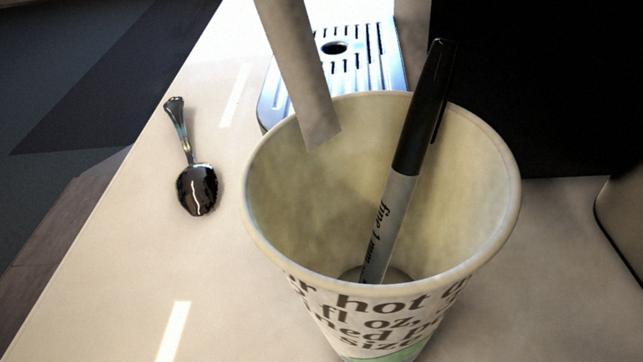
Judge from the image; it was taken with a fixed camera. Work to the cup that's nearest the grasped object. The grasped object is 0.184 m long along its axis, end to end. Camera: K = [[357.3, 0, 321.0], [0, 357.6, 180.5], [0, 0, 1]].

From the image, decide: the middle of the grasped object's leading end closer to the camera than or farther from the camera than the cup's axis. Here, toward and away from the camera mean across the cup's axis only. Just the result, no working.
Farther

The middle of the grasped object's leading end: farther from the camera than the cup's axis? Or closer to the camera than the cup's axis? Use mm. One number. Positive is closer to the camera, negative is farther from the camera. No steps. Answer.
-13

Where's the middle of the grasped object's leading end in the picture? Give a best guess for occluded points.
(325, 141)

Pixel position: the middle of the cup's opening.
(372, 165)

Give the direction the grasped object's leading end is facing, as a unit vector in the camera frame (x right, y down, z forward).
[0.25, 0.67, 0.69]

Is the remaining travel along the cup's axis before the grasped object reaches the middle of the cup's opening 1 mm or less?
Yes

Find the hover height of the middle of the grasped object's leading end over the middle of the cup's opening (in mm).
1

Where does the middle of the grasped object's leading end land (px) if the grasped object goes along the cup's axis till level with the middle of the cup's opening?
(325, 143)

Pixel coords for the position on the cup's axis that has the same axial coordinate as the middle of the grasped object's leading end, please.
(372, 163)
